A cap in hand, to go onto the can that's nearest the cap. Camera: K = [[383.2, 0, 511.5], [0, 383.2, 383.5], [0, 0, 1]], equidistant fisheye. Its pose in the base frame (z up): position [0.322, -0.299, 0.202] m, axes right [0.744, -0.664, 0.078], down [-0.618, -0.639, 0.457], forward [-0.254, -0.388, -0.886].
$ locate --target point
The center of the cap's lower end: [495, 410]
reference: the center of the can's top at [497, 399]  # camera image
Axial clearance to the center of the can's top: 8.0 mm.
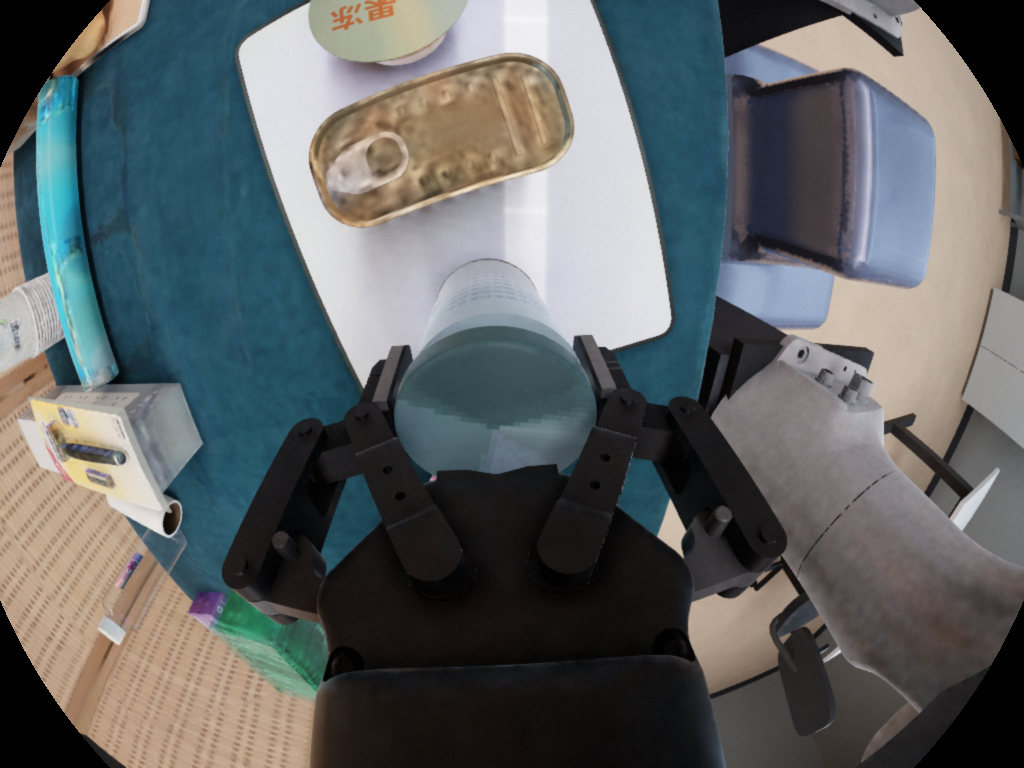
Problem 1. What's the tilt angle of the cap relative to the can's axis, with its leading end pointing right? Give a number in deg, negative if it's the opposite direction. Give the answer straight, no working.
+2

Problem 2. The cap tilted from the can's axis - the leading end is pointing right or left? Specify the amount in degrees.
2° right

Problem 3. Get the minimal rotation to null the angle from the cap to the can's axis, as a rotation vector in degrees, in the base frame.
[-7, 8, 0]

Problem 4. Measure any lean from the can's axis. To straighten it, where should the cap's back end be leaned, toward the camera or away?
It should be leaned toward the camera.

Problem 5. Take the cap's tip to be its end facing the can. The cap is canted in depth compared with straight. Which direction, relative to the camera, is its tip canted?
Toward the camera

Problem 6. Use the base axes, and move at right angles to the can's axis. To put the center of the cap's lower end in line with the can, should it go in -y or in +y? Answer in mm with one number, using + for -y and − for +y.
+1.1

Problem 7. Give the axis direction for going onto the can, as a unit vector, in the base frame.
[0.00, 0.00, -1.00]

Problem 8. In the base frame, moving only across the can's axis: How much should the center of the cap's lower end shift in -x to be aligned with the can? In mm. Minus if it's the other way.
-0.5

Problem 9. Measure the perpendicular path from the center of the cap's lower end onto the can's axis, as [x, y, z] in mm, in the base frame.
[0.5, -1.1, 0.0]

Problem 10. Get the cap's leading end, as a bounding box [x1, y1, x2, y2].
[398, 324, 590, 471]

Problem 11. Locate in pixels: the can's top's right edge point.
[585, 392]

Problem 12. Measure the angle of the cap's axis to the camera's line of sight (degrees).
42

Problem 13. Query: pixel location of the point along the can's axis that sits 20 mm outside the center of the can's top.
[500, 431]

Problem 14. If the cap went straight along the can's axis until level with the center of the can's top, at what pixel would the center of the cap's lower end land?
[494, 398]
